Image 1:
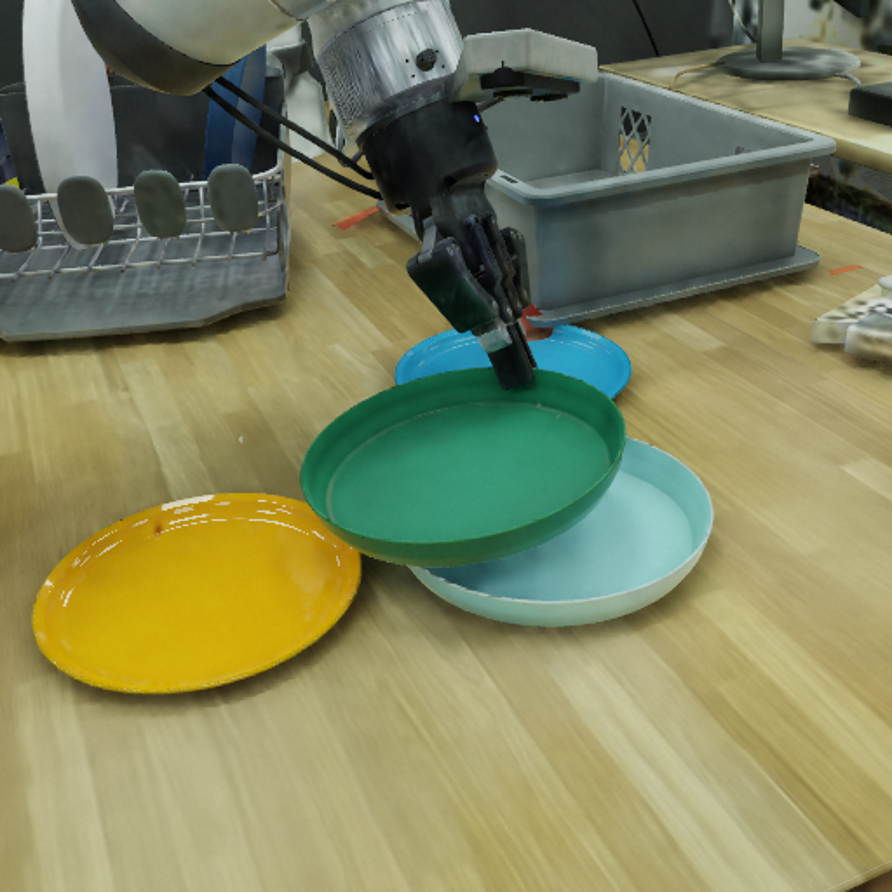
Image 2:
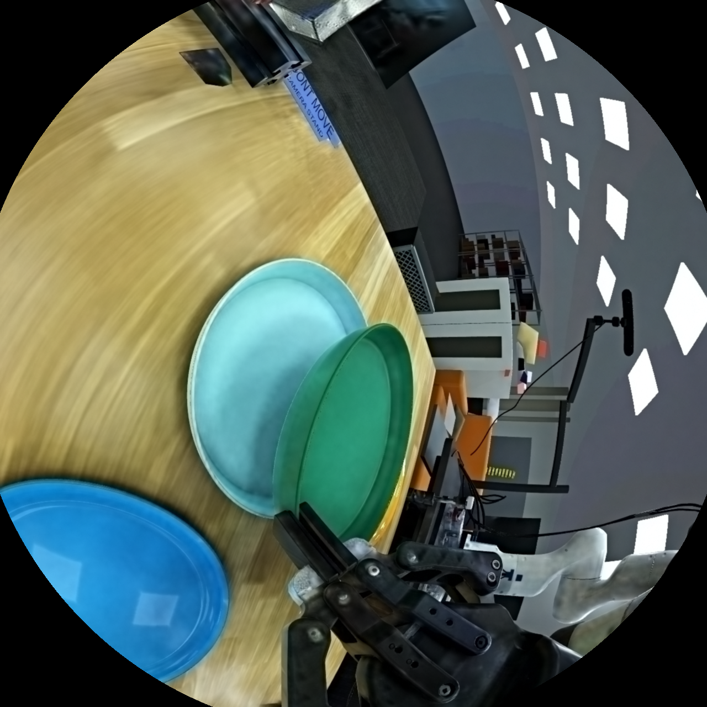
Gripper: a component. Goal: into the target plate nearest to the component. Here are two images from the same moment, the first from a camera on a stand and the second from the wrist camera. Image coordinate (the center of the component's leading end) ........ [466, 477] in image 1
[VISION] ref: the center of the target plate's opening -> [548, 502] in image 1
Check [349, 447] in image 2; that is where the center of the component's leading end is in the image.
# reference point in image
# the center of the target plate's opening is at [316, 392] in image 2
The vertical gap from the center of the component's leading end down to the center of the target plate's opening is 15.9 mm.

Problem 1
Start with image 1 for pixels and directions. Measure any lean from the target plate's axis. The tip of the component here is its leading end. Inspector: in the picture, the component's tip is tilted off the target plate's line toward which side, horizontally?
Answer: Right

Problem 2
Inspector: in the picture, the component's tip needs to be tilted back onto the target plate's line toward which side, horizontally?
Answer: Left

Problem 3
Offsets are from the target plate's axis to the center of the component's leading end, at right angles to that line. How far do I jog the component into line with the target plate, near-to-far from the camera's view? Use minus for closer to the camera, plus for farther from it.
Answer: -4.4 mm

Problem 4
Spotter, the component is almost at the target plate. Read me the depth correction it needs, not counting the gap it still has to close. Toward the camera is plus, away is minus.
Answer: +4.4 mm

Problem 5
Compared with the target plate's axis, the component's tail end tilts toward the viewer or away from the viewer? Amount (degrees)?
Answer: 2° toward

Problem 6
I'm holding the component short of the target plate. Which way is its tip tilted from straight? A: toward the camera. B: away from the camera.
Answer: B

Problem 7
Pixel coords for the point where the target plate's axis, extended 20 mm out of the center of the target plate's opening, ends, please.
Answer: [547, 473]

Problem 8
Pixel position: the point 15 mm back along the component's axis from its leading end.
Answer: [462, 455]

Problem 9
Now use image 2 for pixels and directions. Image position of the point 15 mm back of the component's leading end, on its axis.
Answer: [367, 452]

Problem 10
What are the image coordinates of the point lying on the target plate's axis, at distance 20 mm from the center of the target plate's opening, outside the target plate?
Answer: [340, 395]

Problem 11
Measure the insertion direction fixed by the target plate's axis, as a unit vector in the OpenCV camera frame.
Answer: [-0.85, 0.00, 0.52]

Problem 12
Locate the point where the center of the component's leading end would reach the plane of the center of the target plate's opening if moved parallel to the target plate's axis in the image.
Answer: [332, 443]

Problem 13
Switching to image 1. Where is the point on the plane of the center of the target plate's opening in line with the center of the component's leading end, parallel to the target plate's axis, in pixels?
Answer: [468, 500]
